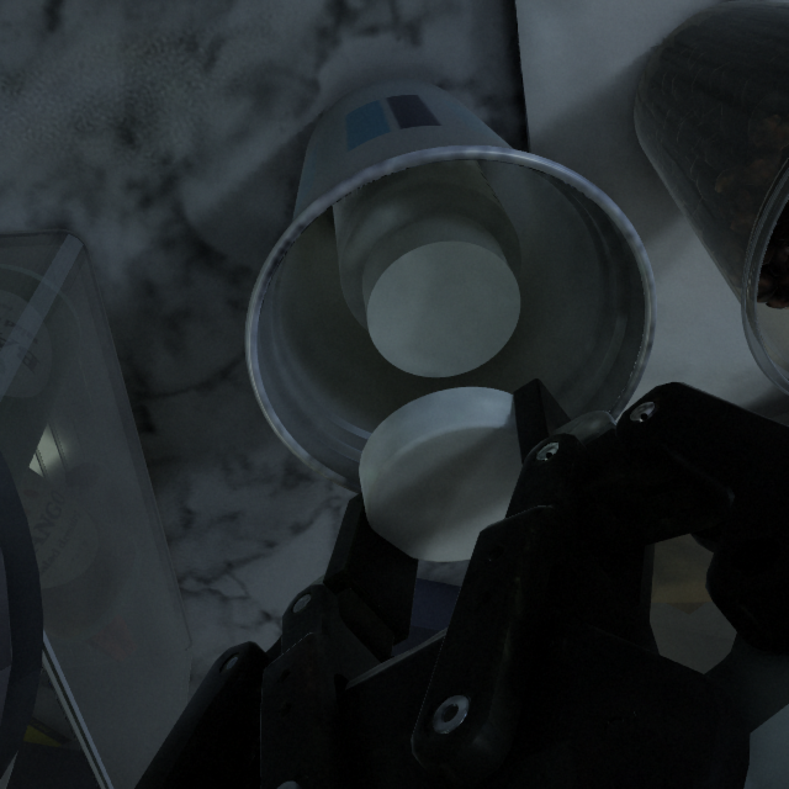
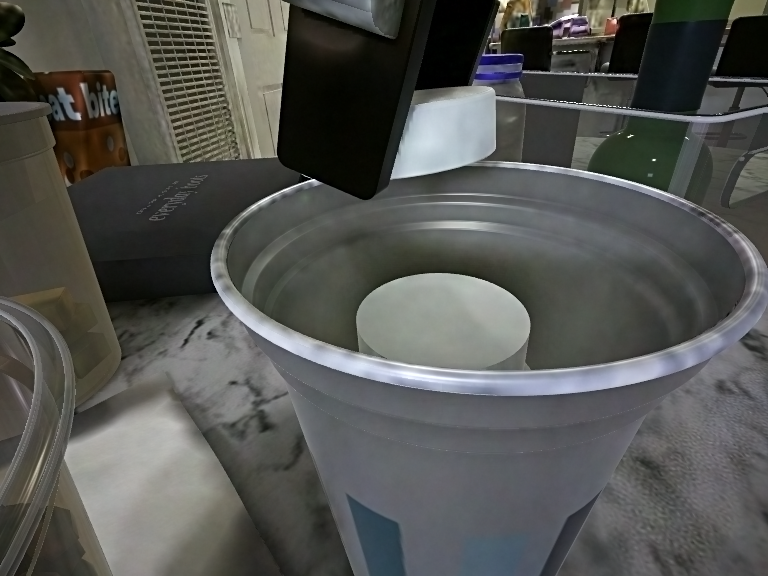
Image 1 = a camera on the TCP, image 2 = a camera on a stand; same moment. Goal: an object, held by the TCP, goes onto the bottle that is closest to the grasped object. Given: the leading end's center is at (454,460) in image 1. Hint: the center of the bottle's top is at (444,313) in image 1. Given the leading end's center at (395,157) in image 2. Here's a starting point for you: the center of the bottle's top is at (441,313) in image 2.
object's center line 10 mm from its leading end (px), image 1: (462,490)
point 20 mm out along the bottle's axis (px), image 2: (443,235)
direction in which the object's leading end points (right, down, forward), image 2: [0.12, 0.87, 0.47]
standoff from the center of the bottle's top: 32.2 mm
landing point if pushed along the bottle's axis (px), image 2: (399,273)
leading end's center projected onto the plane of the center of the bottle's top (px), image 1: (434,384)
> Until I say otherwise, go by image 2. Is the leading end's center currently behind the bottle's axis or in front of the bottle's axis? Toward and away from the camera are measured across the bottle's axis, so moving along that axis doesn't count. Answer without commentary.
behind
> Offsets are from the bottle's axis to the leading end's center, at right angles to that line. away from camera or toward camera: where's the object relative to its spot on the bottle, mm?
away from camera, 20.1 mm
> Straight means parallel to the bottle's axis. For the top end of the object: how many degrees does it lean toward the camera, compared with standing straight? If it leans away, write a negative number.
-2°
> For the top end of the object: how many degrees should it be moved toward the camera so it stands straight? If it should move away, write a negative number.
+2°
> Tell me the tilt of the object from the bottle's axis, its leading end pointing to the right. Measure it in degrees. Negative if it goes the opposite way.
4
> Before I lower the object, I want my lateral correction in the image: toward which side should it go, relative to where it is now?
The right.
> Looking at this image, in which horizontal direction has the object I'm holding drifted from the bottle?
To the left.
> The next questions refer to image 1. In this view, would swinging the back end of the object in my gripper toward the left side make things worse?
No
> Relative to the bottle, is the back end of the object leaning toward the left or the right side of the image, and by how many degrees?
Toward the right side, 2 degrees
